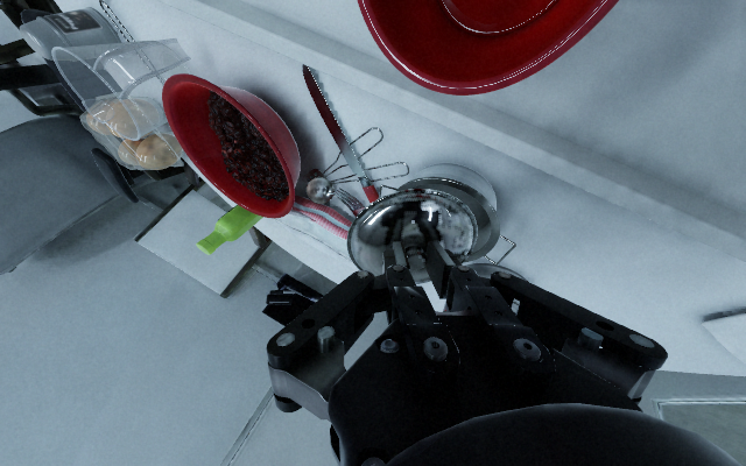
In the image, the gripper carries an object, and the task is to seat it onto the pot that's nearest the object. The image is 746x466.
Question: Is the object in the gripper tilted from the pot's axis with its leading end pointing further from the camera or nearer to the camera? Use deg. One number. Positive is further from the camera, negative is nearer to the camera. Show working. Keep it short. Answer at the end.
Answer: Leading end at [410, 243]
10 mm back along its center line: [412, 253]
If it were straight, that would be at [406, 253]
The difference has a component of 1.5 px nearer to the camera
At about 0.84 px/mm, that's 1.5 / 0.84 = 1.8 mm
Its back end leans asin(1.8 / 10) = 10° that way, so its leading end points further from the camera
So: 10
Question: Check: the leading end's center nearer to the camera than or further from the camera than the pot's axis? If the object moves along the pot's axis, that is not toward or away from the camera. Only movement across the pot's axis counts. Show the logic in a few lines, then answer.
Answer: Leading end at [410, 243], pot at [438, 226]
Gap along the axis ≈ 45.8 mm
Pushed straight on, it lands at [428, 206]
Its miss has a component of 15.1 px nearer to the camera
Scale that way ≈ 0.84 px/mm
Offset = 15.1 / 0.84 = 18.0 mm
So: nearer
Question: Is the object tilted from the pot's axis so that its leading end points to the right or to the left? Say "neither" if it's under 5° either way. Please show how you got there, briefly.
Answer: Leading end at [410, 243]
10 mm back along its center line: [412, 253]
If it were straight, that would be at [406, 253]
The difference has a component of 6.0 px to the right
At about 1.42 px/mm, that's 6.0 / 1.42 = 4.2 mm
Its back end leans asin(4.2 / 10) = 25° that way, so its leading end points to the left
So: left
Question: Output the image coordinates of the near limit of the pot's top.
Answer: [459, 182]
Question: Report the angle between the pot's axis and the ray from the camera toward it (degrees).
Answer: 45°
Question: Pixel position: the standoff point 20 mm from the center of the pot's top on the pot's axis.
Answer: [431, 241]
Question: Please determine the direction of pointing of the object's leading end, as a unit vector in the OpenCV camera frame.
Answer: [-0.01, -0.65, 0.76]
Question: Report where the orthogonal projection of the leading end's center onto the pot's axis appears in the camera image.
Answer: [422, 264]
